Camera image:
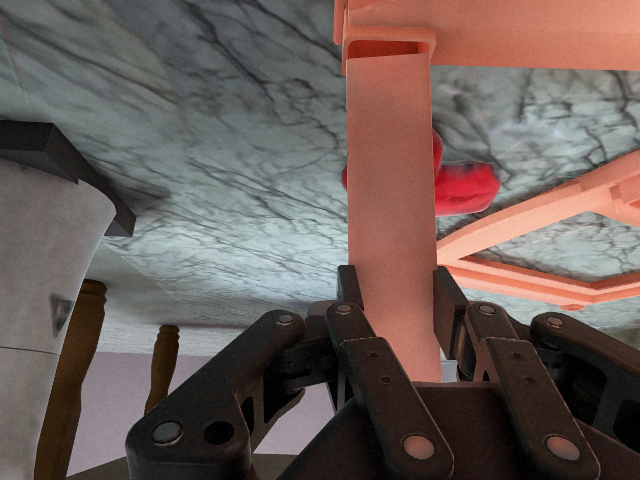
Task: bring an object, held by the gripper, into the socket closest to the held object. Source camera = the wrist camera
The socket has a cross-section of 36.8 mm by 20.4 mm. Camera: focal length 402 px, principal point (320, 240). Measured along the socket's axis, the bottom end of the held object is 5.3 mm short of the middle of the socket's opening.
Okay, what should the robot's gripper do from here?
Swing the object's rear end 15° closer to the camera, pivoting on its leading end. Turn it 7° clockwise, as seen from its rear end. Then slide it straight in.
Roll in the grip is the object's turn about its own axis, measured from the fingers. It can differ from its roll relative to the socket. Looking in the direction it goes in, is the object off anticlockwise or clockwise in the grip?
anticlockwise
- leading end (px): (386, 68)
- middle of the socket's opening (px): (386, 58)
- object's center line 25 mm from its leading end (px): (387, 120)
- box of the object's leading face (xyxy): [345, 52, 430, 81]
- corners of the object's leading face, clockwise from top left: (345, 58), (430, 52), (423, 76), (348, 81)
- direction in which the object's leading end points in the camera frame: [0.00, -0.99, 0.12]
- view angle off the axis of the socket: 45°
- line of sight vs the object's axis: 61°
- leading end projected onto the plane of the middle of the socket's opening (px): (386, 59)
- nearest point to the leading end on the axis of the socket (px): (387, 67)
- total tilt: 15°
